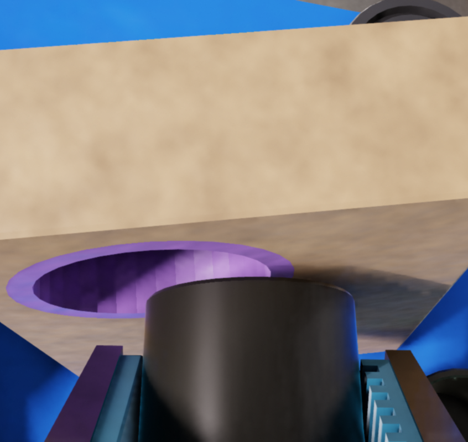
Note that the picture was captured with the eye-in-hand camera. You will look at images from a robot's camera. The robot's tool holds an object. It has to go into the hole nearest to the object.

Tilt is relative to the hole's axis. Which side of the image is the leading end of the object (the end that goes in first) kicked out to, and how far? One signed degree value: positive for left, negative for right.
-5°

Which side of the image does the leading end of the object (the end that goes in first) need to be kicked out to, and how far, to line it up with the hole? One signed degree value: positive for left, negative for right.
5°

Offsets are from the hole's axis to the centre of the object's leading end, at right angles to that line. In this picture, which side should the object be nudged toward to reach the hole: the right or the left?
It should be nudged toward the left.

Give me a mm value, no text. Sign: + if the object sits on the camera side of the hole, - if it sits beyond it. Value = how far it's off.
-4.5

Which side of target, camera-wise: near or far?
Far.

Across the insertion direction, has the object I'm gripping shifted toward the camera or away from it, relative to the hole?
It has shifted away from the camera.
